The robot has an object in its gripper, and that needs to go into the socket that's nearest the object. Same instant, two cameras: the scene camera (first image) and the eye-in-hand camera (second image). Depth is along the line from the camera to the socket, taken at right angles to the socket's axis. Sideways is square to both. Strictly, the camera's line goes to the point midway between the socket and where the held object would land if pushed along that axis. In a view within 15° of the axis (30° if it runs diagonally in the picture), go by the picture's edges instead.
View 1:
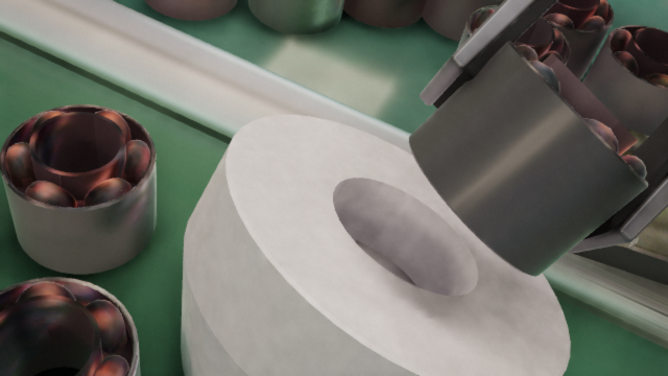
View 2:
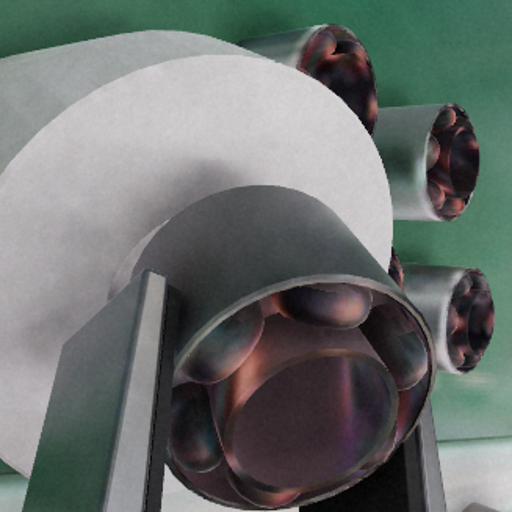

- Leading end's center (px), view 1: (473,203)
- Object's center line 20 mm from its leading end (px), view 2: (278,358)
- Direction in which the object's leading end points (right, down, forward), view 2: [-0.28, -0.50, 0.82]
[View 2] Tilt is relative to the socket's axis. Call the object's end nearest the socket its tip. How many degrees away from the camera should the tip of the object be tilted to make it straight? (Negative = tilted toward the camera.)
-7°
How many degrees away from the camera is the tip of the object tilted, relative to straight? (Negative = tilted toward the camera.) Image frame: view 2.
7°
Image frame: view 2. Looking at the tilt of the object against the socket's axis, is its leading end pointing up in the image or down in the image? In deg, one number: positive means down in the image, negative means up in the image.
-12
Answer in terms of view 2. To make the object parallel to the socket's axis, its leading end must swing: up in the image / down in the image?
Down
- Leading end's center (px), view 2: (246,295)
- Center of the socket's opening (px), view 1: (406,232)
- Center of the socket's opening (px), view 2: (203,303)
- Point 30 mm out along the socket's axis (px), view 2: (275,374)
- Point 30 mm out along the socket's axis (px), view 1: (470,146)
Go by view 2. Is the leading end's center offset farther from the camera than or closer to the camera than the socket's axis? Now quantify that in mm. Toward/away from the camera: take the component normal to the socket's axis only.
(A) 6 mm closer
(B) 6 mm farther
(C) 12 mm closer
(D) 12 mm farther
C
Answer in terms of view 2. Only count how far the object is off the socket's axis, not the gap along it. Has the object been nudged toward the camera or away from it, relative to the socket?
Toward it
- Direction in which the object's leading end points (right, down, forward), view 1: [-0.68, 0.66, 0.32]
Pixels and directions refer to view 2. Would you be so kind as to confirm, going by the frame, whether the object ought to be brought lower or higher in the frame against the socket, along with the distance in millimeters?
Lower, 7 mm
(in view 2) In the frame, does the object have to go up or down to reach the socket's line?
It has to go down in the frame.
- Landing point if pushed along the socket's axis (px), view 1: (423,268)
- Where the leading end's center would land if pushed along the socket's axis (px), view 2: (194,249)
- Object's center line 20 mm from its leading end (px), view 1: (536,147)
